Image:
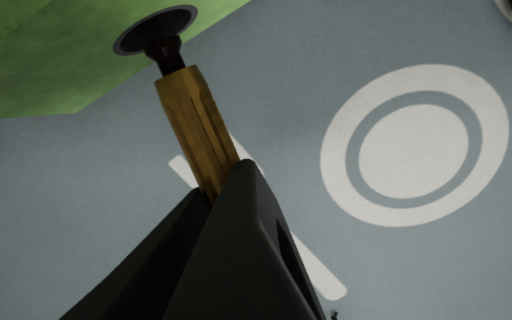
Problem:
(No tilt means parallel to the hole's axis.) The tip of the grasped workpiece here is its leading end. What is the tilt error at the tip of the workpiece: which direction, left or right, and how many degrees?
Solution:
Right, 4°
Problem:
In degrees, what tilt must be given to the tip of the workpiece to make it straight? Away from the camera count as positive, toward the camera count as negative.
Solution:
+9°
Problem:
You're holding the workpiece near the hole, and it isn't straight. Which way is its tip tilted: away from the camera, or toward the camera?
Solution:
toward
